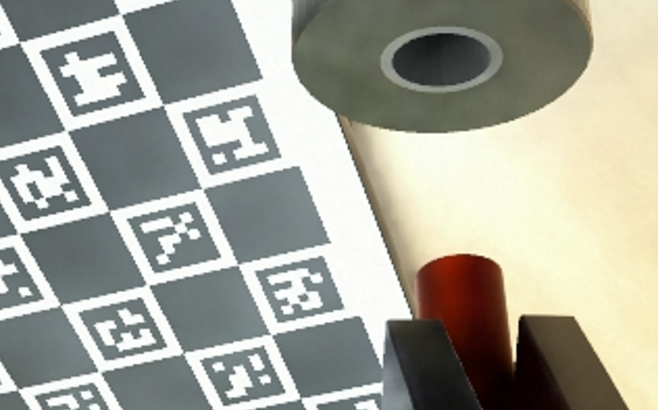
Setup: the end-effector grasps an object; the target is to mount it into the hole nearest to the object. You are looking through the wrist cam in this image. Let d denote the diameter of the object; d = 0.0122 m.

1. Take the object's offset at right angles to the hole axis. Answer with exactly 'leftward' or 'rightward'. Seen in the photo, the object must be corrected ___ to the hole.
leftward
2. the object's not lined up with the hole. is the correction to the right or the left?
to the left
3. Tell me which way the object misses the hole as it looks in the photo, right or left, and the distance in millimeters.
Right, 1.0 millimeters
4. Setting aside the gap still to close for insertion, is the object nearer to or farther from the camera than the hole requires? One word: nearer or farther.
farther
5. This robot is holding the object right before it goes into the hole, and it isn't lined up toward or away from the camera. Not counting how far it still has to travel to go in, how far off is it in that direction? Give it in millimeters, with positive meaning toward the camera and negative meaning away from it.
-8.3 mm
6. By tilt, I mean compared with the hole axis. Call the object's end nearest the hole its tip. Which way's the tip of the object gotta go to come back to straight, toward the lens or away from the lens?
Toward
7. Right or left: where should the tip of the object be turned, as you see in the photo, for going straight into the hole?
right
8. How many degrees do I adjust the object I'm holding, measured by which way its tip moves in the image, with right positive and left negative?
2°
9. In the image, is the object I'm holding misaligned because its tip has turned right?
No
